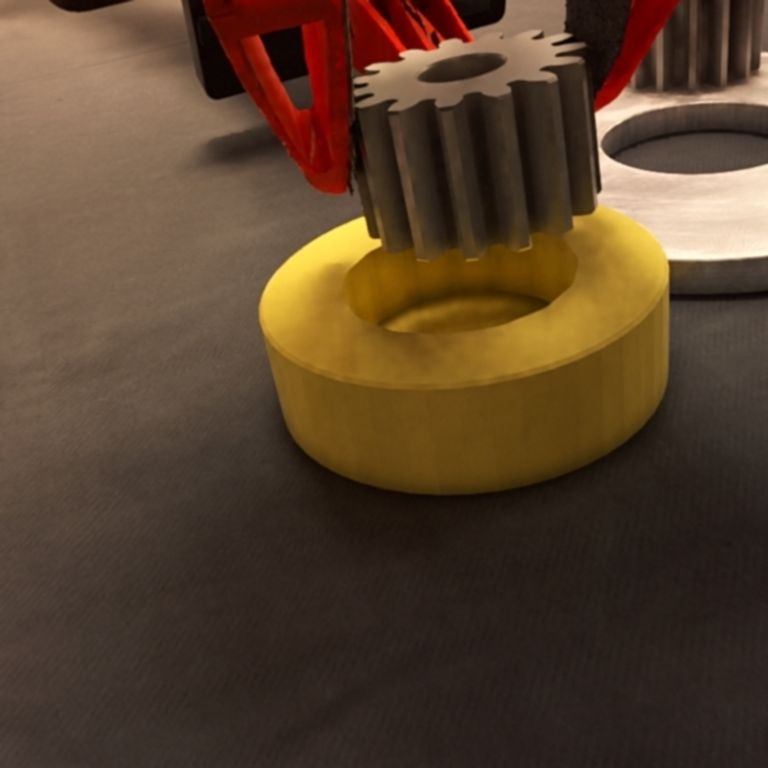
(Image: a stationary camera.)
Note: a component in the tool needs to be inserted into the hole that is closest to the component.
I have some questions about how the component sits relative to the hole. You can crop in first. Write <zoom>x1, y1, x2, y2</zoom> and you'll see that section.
<zoom>310, 60, 760, 510</zoom>
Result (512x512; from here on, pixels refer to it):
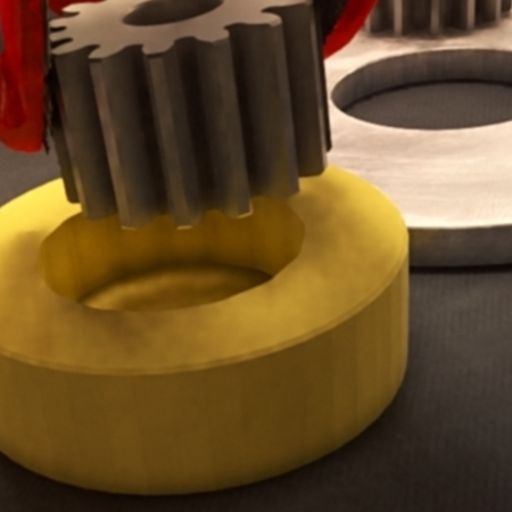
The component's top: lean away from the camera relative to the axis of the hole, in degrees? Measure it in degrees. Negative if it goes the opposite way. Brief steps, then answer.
Leading end at (196, 170)
20 mm back along its center line: (177, 47)
If it were straight, that would be at (184, 46)
The difference has a component of 0.9 px further from the camera
At about 2.09 px/mm, that's 0.9 / 2.09 = 0.4 mm
Its top leans asin(0.4 / 20) = 1° that way, so its leading end points nearer to the camera
=> 1
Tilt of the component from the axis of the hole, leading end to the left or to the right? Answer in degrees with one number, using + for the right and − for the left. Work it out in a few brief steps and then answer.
Leading end at (196, 170)
20 mm back along its center line: (177, 47)
If it were straight, that would be at (184, 46)
The difference has a component of 6.6 px to the left
At about 6.73 px/mm, that's 6.6 / 6.73 = 1.0 mm
Its top leans asin(1.0 / 20) = 3° that way, so its leading end points to the right
=> 3
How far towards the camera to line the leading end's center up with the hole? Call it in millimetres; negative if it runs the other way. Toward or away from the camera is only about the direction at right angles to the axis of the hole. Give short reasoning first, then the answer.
Leading end at (196, 170), hole at (168, 242)
Gap along the axis ≈ 9.2 mm
Pushed straight in, it lands at (202, 222)
Its miss has a component of 15.5 px further from the camera
Scale that way ≈ 2.78 px/mm
Offset = 15.5 / 2.78 = 5.6 mm
=> 5.6
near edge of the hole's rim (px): (174, 310)
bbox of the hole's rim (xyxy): [36, 183, 305, 311]
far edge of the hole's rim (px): (163, 186)
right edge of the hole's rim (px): (304, 225)
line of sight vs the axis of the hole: 63 degrees
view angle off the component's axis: 68 degrees
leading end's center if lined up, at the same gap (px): (161, 189)
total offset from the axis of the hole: 8.0 mm
